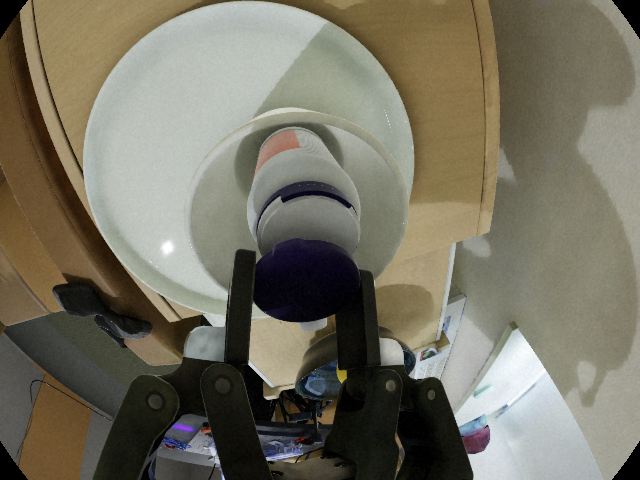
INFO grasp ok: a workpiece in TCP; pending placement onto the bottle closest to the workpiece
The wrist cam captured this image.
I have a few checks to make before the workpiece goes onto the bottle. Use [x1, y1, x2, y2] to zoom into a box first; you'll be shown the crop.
[210, 170, 400, 360]
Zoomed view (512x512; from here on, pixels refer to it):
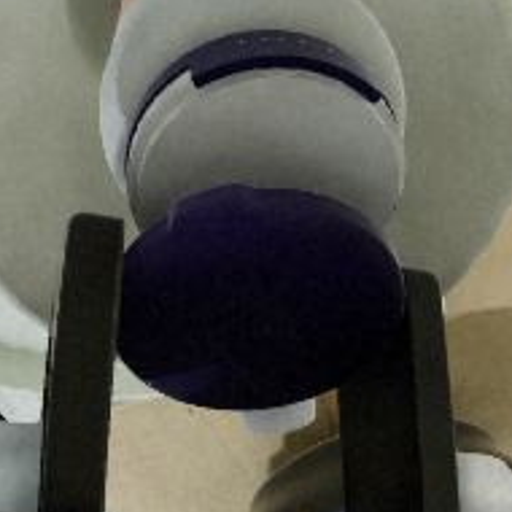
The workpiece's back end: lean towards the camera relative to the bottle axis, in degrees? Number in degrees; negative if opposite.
-3.7
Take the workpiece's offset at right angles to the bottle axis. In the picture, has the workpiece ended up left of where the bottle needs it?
Yes
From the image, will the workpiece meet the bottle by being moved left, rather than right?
No
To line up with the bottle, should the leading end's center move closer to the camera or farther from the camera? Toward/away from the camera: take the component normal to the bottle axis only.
Closer
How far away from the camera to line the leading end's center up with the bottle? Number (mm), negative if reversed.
-9.9
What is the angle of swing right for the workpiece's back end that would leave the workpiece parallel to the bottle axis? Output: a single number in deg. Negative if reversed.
-0.3
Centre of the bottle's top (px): (271, 198)
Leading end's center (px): (254, 299)
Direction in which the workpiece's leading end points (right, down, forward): [-0.16, -0.61, 0.78]
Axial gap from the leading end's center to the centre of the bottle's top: 7.9 mm
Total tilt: 3.7°
